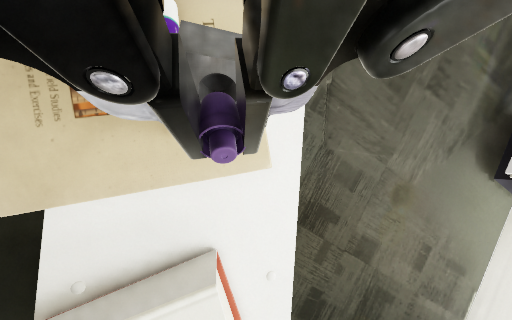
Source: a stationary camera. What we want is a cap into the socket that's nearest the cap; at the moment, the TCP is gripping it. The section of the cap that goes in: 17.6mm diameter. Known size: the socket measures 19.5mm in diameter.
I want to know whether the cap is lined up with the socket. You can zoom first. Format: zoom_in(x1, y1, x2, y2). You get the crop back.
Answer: zoom_in(150, 20, 320, 190)
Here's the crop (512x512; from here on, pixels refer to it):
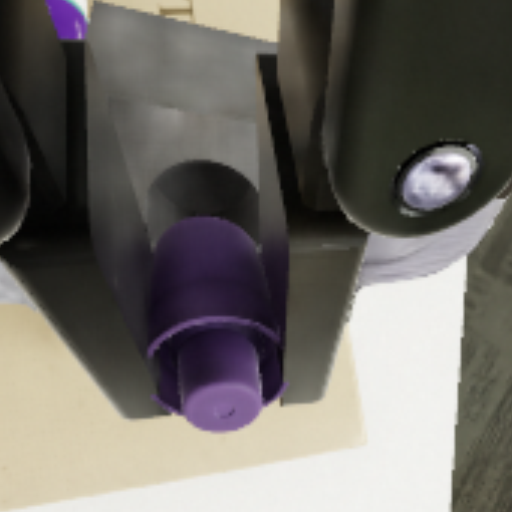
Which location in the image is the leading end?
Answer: (208, 265)
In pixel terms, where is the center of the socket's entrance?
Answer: (206, 220)
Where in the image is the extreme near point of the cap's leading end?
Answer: (203, 214)
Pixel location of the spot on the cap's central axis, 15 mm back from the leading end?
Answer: (214, 330)
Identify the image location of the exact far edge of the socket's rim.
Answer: (211, 269)
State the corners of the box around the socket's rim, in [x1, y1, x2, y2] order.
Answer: [143, 160, 266, 269]
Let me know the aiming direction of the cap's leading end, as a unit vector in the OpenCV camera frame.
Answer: [-0.20, -0.78, 0.59]
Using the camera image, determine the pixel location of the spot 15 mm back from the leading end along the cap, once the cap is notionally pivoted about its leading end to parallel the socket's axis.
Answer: (214, 337)
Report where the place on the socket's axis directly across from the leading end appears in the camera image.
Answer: (210, 263)
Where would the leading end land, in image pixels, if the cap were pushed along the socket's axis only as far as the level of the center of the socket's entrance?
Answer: (204, 222)
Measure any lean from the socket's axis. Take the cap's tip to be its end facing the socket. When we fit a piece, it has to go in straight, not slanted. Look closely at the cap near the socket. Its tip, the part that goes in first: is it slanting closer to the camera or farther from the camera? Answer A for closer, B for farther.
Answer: B
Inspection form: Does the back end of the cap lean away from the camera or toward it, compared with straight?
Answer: The back end leans 5° toward the camera.
